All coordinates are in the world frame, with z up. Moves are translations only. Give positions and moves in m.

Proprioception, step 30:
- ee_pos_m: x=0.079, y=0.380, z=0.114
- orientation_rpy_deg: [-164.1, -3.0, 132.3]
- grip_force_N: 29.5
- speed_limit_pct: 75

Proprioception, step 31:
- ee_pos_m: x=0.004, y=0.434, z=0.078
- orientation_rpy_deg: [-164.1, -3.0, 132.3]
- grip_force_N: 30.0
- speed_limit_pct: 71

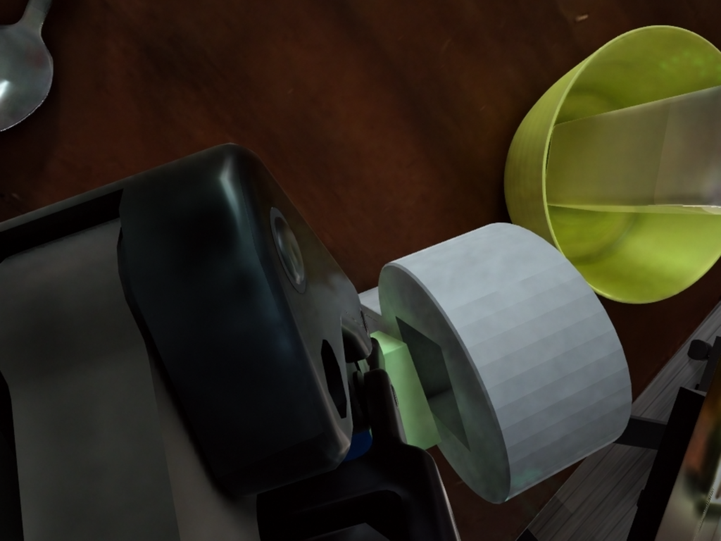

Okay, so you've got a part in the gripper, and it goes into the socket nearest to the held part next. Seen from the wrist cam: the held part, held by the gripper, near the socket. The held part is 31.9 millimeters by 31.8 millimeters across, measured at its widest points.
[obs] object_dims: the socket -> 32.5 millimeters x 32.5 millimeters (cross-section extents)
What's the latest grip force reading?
30.0 N
